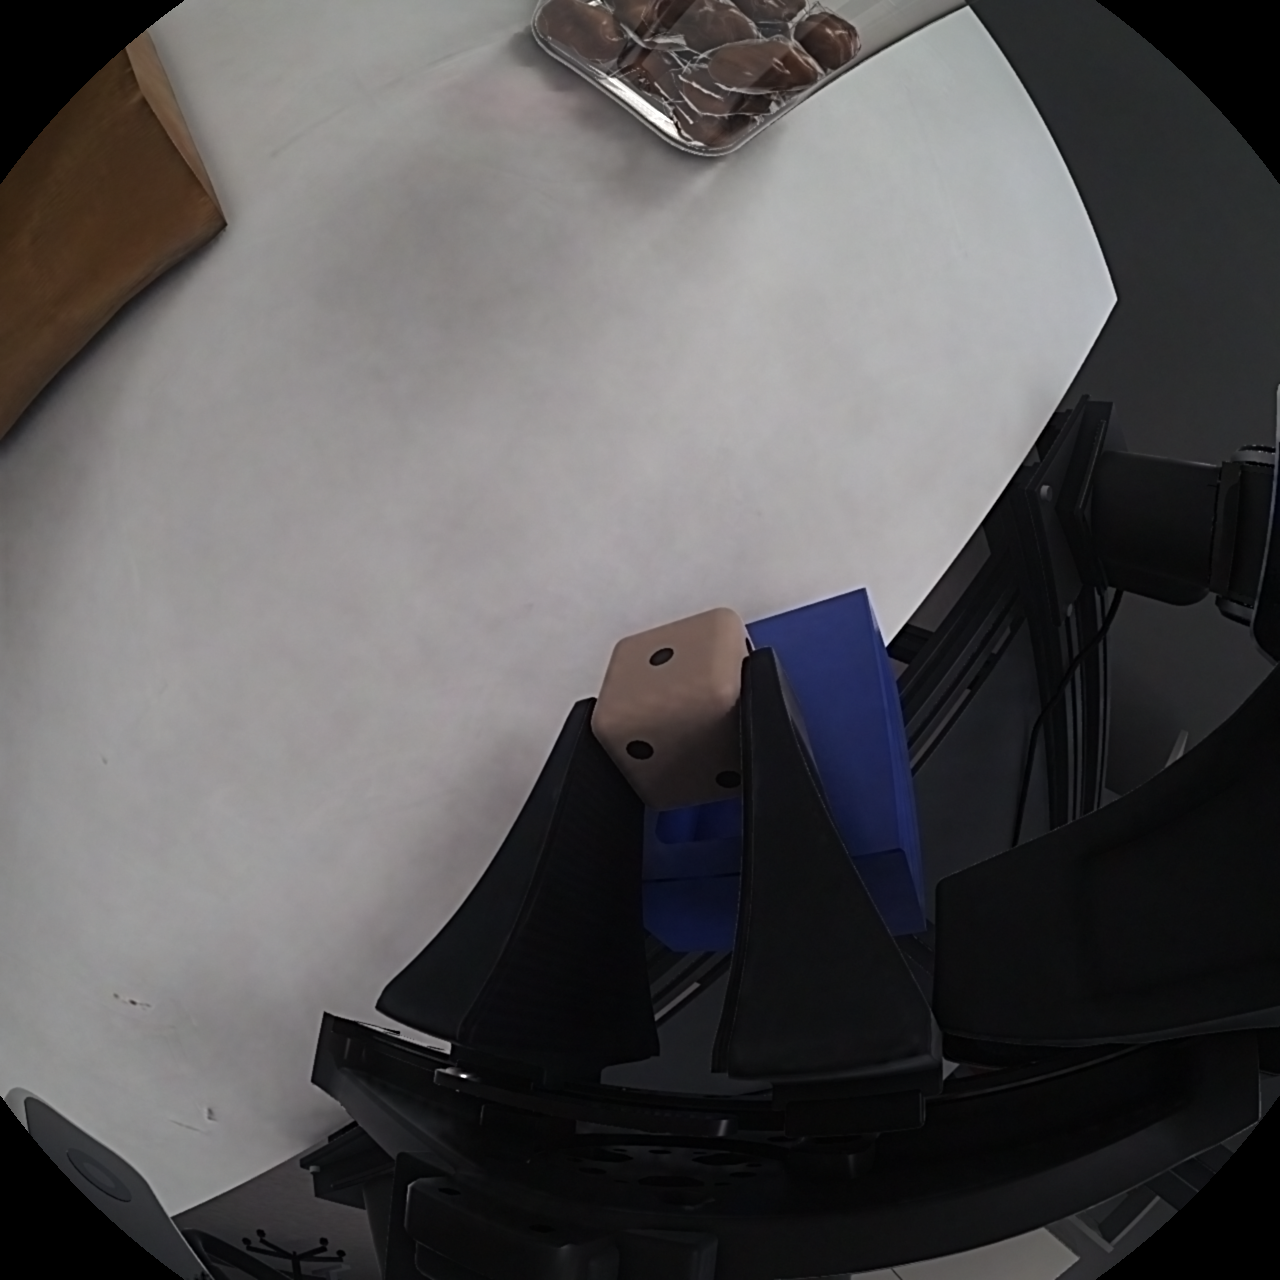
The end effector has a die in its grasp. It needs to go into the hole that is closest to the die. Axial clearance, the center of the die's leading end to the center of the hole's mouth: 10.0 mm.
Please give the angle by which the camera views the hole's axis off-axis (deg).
46.3

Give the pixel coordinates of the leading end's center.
x=717, y=757

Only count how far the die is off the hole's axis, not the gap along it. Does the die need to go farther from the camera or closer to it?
Farther from the camera, by 3.1 mm.

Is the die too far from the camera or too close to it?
Too close to the camera, by 3.1 mm.

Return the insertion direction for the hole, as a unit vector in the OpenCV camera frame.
[0.49, 0.75, 0.44]

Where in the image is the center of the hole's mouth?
x=729, y=776

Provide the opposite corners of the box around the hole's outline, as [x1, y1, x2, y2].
[650, 708, 800, 846]

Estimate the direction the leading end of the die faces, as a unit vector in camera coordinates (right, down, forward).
[0.44, 0.77, 0.47]

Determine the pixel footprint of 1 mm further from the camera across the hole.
2.8

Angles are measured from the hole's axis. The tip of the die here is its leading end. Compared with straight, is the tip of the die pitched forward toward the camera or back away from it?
The tip is pitched back away from the camera.

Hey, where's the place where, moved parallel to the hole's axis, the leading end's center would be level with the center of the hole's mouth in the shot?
x=734, y=784

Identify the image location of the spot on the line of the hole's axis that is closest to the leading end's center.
x=712, y=750

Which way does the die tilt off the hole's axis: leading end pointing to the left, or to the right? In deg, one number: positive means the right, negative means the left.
-3.0

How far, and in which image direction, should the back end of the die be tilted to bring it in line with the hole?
3.0° to the left

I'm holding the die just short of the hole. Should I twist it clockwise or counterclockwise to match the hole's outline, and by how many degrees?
Clockwise, 5.2 degrees.

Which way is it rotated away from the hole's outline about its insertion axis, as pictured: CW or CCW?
CCW

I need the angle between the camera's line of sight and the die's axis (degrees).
47.1

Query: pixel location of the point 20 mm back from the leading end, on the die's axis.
x=682, y=694

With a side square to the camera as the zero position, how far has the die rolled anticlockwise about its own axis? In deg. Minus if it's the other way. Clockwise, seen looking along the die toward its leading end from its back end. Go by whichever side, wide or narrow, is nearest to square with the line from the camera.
-23.3
